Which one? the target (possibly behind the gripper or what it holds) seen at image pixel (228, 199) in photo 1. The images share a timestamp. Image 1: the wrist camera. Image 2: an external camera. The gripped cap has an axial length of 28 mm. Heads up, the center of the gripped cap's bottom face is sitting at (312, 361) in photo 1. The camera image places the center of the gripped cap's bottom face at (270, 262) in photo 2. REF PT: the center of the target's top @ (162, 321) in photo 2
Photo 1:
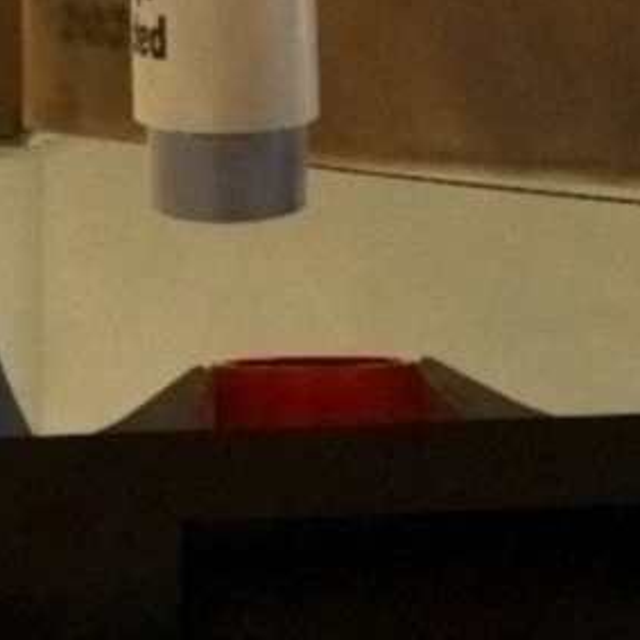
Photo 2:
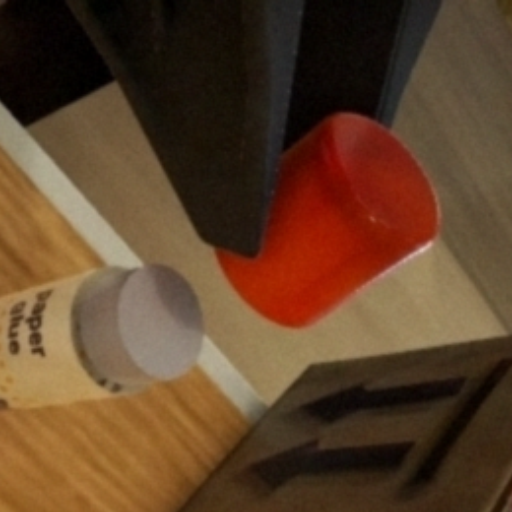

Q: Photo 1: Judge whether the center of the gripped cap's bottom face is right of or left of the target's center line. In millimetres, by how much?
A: Right, 11 mm
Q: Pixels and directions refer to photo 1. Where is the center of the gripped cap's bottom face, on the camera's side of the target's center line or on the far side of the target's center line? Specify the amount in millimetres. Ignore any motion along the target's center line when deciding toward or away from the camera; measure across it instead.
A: Camera's side, 7 mm
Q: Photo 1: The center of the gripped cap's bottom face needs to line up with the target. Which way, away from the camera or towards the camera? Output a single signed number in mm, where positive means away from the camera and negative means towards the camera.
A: 7
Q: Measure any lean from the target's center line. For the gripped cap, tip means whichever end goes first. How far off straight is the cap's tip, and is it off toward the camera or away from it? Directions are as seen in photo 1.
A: 19°, away from the camera
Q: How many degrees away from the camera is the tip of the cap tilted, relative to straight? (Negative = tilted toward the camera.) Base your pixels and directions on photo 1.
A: 19°
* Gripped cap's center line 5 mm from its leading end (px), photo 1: (313, 405)
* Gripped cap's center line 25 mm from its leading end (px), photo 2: (373, 183)
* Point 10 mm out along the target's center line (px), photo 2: (200, 313)
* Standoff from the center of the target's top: 19 mm
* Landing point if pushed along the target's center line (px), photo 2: (196, 281)
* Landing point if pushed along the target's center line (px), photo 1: (310, 212)
